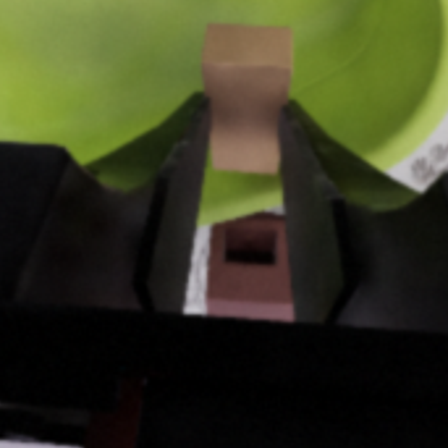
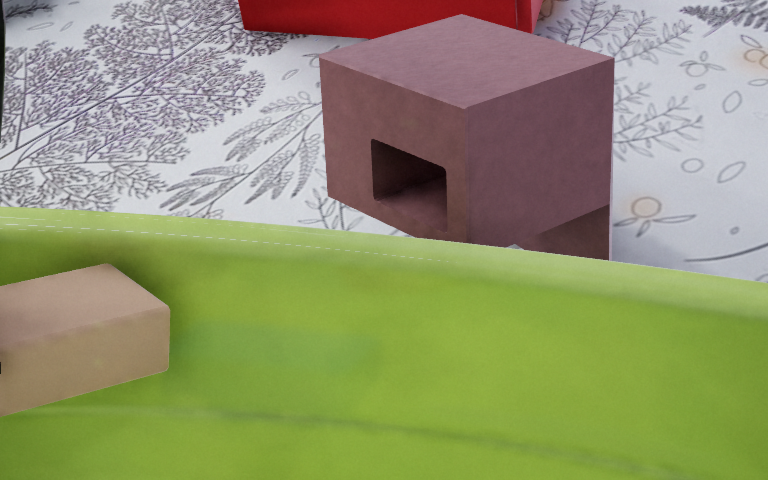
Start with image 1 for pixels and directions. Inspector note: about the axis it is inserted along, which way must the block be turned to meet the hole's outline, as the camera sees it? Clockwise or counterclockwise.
counterclockwise
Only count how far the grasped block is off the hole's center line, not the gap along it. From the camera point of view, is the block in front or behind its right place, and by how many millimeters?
Behind, 5.3 mm
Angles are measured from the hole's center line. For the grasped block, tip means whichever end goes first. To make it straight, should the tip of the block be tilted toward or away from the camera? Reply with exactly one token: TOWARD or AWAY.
TOWARD
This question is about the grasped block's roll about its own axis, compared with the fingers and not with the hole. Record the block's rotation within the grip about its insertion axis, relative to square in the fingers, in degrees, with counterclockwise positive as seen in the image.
-2°
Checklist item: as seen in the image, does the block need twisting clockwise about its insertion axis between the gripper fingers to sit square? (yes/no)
No
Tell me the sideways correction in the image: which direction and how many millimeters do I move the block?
Right, 3.1 mm
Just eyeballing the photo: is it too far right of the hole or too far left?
It's too far left.
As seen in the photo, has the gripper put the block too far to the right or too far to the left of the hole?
It has put it too far to the left.
